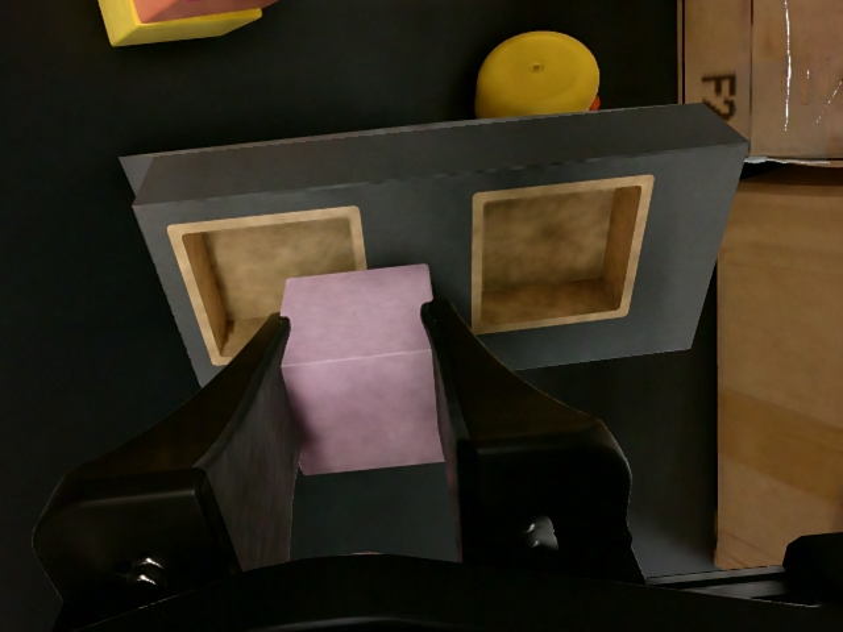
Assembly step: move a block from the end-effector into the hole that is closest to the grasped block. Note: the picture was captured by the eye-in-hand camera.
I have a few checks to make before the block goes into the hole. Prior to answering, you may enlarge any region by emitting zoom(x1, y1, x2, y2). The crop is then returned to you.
zoom(70, 60, 560, 550)
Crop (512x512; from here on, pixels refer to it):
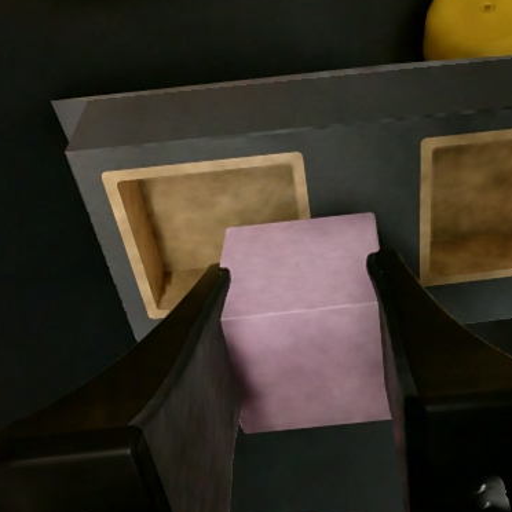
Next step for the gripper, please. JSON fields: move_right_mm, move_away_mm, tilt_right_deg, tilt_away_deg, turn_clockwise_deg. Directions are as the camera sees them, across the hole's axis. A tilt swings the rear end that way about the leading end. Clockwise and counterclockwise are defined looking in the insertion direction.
{"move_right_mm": -21.4, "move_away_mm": -9.4, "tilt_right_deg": 3, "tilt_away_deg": 2, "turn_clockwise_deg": 2}
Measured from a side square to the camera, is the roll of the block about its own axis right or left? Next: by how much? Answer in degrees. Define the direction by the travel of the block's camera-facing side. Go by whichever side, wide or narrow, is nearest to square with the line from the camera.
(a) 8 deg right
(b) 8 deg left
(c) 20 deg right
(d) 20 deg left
b
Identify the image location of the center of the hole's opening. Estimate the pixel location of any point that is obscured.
(219, 241)
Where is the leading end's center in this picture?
(309, 277)
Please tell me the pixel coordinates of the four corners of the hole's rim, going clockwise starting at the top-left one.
(113, 181), (291, 162), (309, 292), (157, 310)
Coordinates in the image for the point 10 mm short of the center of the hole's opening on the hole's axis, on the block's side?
(217, 268)
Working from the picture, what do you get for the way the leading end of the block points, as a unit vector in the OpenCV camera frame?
[-0.07, -0.60, 0.80]
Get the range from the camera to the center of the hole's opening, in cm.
16.5 cm
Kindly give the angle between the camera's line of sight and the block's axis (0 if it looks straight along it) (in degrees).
38 deg
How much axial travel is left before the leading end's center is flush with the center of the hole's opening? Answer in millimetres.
2.1 mm
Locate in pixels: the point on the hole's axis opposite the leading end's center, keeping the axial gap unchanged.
(219, 247)
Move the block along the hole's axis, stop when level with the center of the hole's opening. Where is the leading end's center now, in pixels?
(309, 271)
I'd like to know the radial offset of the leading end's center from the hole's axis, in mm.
23.4 mm
